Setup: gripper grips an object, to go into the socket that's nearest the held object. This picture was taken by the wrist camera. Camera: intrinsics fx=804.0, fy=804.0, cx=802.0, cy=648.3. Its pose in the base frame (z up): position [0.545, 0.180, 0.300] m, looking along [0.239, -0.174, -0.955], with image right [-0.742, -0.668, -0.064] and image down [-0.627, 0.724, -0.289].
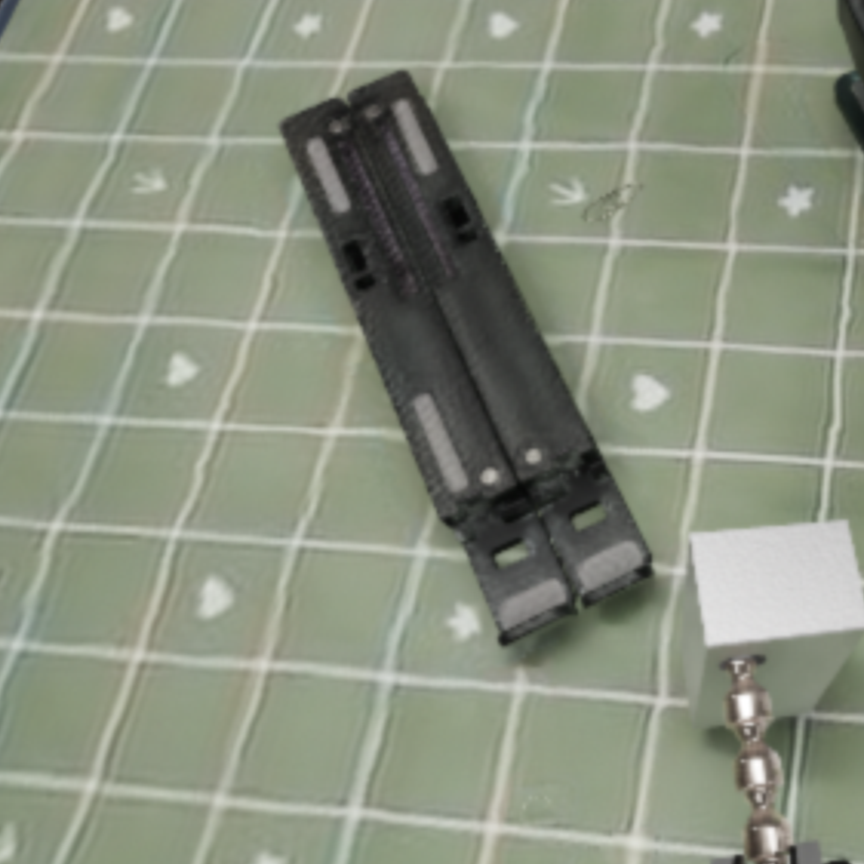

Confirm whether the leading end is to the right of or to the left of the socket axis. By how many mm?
Left, 1 mm

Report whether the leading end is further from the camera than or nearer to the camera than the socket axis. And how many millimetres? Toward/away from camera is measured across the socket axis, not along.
Hard to tell from this view: probably between 14 mm nearer and 2 mm nearer. A closer look or another angle would help.

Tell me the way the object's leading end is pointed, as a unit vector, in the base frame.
[0.79, -0.62, -0.01]

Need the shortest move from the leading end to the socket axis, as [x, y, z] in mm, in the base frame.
[-0.2, -0.2, -4.5]

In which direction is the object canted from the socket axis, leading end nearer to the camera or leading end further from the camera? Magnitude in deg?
Further, 0.5 degrees

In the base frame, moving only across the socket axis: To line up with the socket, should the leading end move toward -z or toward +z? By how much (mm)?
Unclear from this view: somewhere between 12 mm -z and 1 mm -z. A closer look or another angle would help.

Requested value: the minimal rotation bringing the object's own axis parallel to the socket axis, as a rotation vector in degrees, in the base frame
[0, 0, 0]

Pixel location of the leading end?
(740, 663)

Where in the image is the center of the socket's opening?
(742, 662)

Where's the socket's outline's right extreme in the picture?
(766, 658)

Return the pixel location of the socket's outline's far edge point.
(743, 669)

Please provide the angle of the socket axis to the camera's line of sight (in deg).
73.1 degrees

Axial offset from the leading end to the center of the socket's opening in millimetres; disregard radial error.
1 mm

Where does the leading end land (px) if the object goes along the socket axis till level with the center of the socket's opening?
(739, 658)
